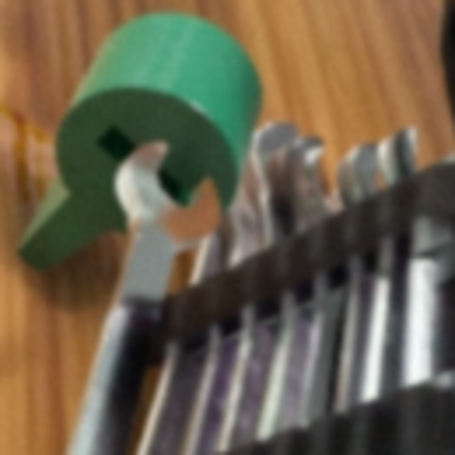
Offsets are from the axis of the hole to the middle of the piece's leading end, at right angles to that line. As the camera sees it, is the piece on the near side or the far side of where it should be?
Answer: the near side
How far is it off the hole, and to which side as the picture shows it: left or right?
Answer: 5 mm to the right
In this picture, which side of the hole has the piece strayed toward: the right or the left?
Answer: It has strayed toward the right.
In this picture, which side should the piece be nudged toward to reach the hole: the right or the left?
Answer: It should be nudged toward the left.
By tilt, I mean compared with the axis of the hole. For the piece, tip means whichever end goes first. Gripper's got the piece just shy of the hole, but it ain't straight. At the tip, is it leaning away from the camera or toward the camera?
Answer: Toward
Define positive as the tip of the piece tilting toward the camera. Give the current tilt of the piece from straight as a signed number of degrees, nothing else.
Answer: 1.6
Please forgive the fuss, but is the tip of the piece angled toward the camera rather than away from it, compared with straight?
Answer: Yes
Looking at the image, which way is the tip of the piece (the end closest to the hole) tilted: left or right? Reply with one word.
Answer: left
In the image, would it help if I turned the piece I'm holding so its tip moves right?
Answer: Yes
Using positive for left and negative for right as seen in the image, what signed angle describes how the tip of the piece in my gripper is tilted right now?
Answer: 2.7°
